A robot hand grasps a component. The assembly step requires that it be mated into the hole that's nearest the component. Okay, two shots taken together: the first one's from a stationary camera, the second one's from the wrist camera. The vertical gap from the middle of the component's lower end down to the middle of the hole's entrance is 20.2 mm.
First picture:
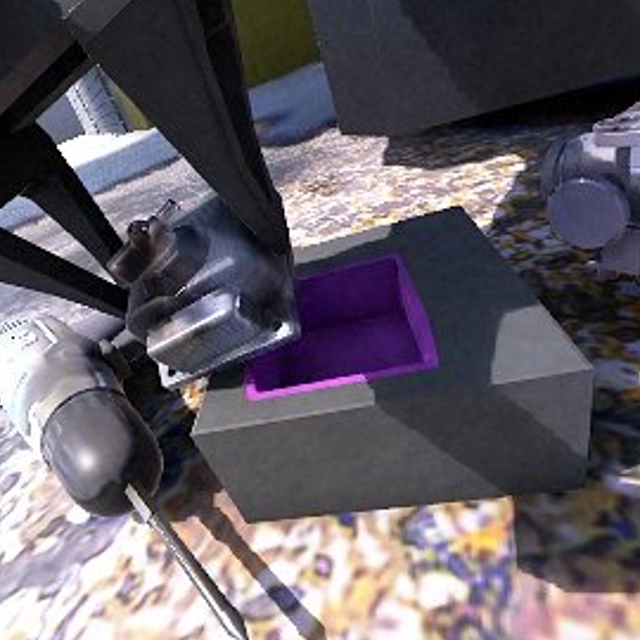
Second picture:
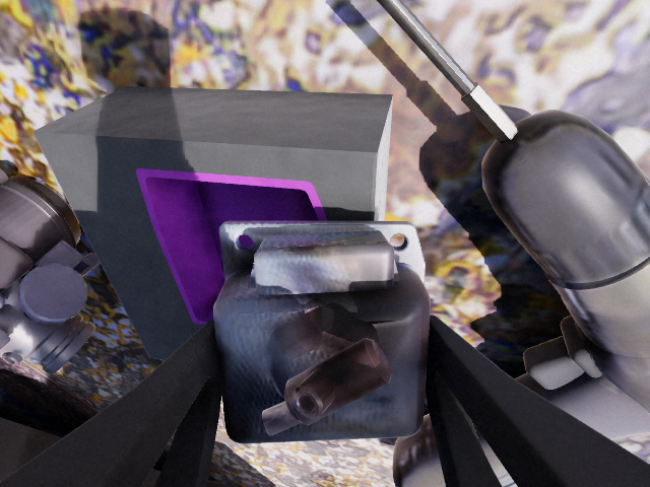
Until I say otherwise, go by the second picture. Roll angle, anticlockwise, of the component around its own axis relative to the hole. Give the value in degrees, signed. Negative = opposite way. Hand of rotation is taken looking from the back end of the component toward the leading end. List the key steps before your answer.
Across its leading end, its midline runs from (227, 328) to (422, 327)
Matched to the hole, that would run from (227, 328) to (422, 327)
So it's rolled about 0°
=> 0
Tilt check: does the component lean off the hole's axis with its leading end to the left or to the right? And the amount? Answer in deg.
left, 4°
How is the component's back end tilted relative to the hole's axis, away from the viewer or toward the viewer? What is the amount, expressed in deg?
toward, 25°
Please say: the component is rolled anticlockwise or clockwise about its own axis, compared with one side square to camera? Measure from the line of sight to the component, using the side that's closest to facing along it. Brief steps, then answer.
Across its leading end, its midline runs from (227, 328) to (422, 327)
Square to the camera, that would run from (228, 331) to (422, 324)
So it's rolled about 2° clockwise
=> clockwise
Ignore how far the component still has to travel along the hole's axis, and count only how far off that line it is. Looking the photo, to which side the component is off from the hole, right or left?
Right
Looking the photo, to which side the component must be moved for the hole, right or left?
Left
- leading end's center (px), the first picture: (227, 290)
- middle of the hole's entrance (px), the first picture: (328, 316)
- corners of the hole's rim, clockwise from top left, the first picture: (263, 289), (397, 255), (433, 360), (238, 396)
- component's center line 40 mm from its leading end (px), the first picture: (146, 224)
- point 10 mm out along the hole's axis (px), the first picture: (321, 294)
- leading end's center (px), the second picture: (325, 327)
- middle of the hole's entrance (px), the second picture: (246, 267)
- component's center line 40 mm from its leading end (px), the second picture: (328, 423)
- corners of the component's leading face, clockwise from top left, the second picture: (219, 220), (431, 220), (414, 419), (234, 420)
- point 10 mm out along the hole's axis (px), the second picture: (235, 287)
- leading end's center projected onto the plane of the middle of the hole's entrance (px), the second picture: (338, 282)
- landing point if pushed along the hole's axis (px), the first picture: (246, 333)
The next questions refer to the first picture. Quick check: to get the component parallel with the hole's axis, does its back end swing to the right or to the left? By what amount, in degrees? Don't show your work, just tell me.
right, 19°
